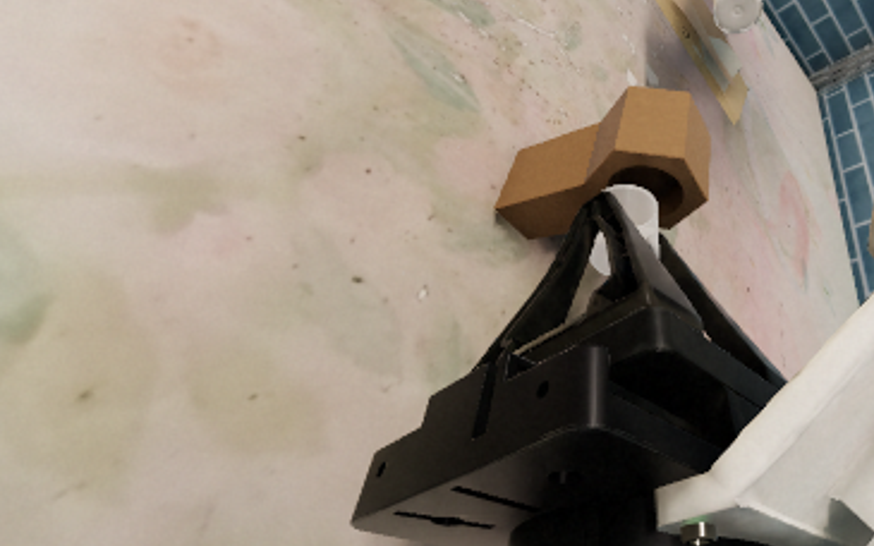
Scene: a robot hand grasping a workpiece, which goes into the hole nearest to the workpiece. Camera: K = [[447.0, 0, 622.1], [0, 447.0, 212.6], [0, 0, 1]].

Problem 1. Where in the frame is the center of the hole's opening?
(644, 193)
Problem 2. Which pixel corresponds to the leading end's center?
(625, 208)
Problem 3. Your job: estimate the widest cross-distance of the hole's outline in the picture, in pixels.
78
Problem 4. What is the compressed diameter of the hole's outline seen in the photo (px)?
51
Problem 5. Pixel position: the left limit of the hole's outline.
(606, 187)
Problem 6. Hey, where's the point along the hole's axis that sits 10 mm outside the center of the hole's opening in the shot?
(641, 212)
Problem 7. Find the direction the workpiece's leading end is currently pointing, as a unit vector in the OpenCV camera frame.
[0.02, -0.72, 0.70]
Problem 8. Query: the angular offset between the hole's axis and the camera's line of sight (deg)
48.9
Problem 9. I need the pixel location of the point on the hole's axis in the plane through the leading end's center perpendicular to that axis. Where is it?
(642, 207)
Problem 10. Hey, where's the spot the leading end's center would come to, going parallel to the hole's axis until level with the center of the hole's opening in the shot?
(627, 194)
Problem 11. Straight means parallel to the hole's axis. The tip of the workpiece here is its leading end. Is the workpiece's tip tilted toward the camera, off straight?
No.
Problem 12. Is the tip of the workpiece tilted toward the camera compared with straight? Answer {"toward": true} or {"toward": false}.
{"toward": false}
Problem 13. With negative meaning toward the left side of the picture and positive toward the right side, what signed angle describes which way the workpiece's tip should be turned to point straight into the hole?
+6.5°
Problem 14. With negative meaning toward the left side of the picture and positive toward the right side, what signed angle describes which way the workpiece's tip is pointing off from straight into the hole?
-6.5°
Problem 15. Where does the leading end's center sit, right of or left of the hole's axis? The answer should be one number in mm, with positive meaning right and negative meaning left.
-7
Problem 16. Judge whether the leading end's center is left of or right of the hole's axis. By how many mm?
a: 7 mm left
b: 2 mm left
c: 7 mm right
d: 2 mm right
a
